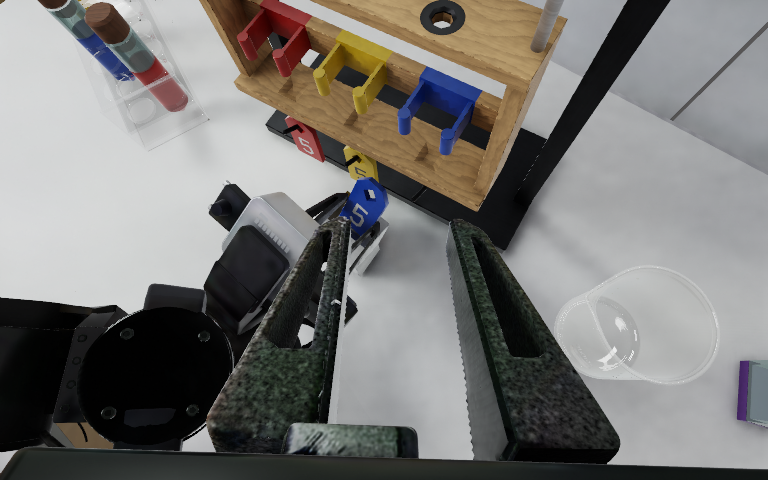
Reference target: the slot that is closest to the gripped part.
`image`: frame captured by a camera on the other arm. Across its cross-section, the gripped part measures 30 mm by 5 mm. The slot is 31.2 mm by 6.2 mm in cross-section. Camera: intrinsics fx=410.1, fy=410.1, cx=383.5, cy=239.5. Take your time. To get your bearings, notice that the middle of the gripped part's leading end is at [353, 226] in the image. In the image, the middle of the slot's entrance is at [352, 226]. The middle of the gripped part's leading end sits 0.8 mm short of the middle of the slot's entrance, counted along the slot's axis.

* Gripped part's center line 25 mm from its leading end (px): [362, 209]
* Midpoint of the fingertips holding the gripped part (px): [362, 211]
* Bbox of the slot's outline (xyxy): [336, 213, 368, 240]
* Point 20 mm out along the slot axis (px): [357, 214]
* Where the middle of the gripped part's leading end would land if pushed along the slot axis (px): [353, 226]
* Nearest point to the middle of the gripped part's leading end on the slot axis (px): [352, 226]
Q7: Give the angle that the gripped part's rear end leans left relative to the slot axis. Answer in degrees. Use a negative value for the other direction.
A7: -3
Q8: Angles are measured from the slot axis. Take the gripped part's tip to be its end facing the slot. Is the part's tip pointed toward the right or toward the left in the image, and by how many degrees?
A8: Toward the left, 3°
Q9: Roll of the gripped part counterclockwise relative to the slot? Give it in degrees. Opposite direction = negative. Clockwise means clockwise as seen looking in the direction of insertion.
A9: -5
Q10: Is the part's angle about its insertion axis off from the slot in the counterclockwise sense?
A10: No.
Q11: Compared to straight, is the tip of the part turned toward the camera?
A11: Yes
